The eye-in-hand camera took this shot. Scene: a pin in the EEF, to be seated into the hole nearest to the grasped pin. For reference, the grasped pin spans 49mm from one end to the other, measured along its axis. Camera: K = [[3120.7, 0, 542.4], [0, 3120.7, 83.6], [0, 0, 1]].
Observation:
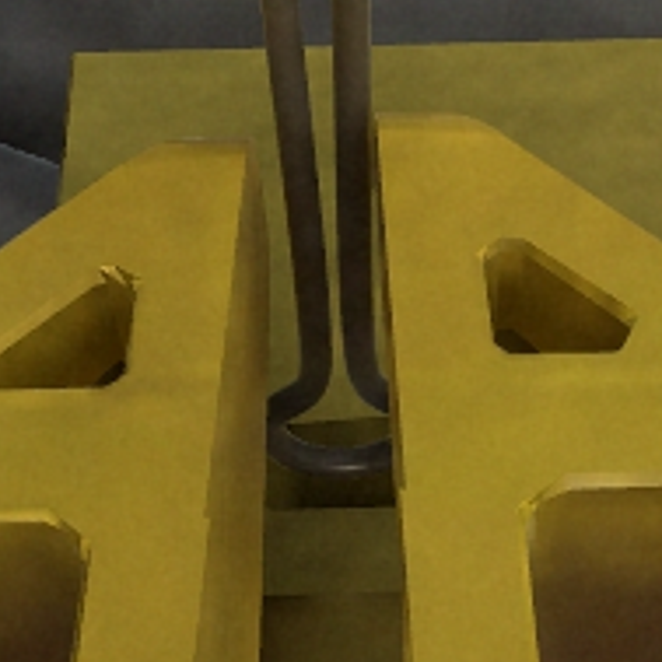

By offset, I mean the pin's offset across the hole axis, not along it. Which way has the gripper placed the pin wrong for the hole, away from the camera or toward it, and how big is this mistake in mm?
Toward the camera, 2.8 mm.

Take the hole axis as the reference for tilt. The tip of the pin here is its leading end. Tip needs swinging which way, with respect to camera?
Toward the camera.

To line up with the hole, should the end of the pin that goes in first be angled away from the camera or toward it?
toward

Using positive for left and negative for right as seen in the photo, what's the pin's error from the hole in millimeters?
+1.5 mm
